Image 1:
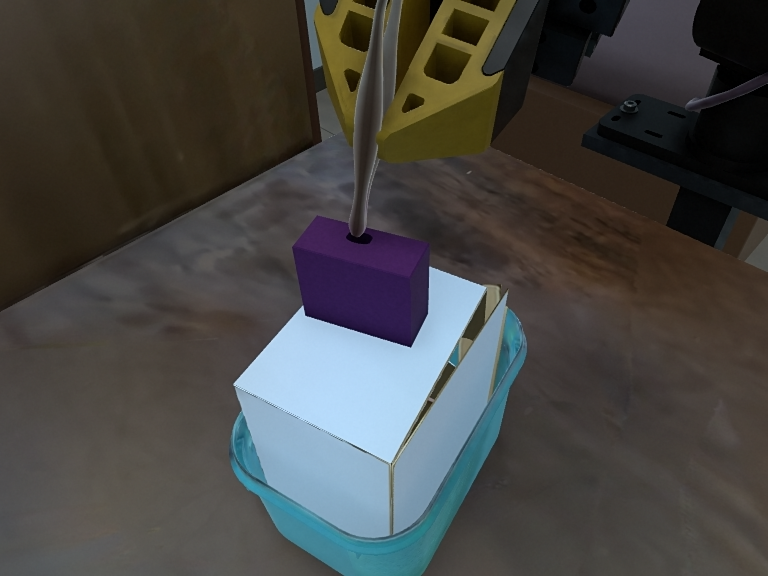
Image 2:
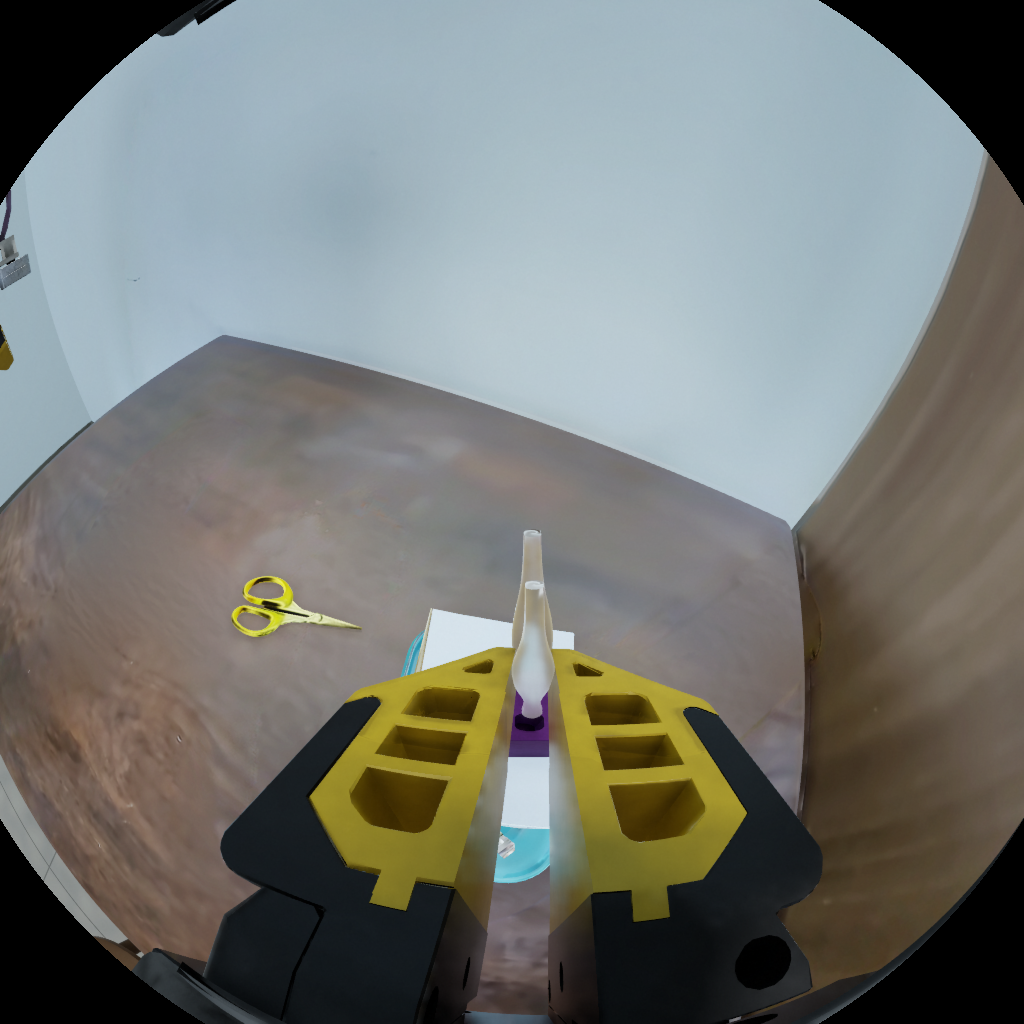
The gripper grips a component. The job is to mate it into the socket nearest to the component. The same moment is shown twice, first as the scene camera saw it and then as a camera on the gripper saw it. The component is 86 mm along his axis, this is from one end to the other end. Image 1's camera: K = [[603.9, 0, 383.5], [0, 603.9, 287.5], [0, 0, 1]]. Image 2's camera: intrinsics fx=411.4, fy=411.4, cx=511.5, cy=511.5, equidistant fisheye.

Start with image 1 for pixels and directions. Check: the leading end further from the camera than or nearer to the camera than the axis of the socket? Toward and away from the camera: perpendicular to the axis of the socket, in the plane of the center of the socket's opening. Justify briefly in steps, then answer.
Image 1: leading end at [355, 234], socket at [359, 237]
Image 2: leading end at [532, 714], socket at [529, 722]
Let g be the gap along the axis, d the offset away from image 1's camera, and s the offset to the right in image 1
s ≈ -1.1 mm
In image 1 it looks 1.2 mm out along the axis: 0.76 g + 0.65 d = 1.2
In image 2 it looks -0.8 mm across the axis (right is positive): 0.92 d - 0.39 s = -0.8
Solving: g = 2.7 mm, d = -1.3 mm
Answer: nearer
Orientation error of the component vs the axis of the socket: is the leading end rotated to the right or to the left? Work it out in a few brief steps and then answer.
Leading end at [355, 234]
50 mm back along its center line: [373, 112]
If it were straight, that would be at [344, 105]
The difference has a component of 28.5 px to the right
At about 3.38 px/mm, that's 28.5 / 3.38 = 8.4 mm
Its rear end leans asin(8.4 / 50) = 10° that way, so its leading end points to the left
Answer: left
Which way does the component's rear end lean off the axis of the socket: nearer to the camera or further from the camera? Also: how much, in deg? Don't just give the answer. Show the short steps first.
If it were straight, the component would be seen about 50° from end-on
It's seen about 46° from end-on
Its rear end leans 50 - 46 = 4° nearer to the camera, so its leading end points further from the camera
Answer: nearer, 4°
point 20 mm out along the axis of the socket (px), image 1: [355, 192]
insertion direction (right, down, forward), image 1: [0.04, 0.70, 0.71]
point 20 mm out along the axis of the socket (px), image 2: [542, 705]
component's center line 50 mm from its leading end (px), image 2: [532, 658]
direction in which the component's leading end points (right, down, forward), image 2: [0.04, 0.67, 0.74]
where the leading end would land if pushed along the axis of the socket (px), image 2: [530, 717]
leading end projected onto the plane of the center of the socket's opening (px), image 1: [356, 240]
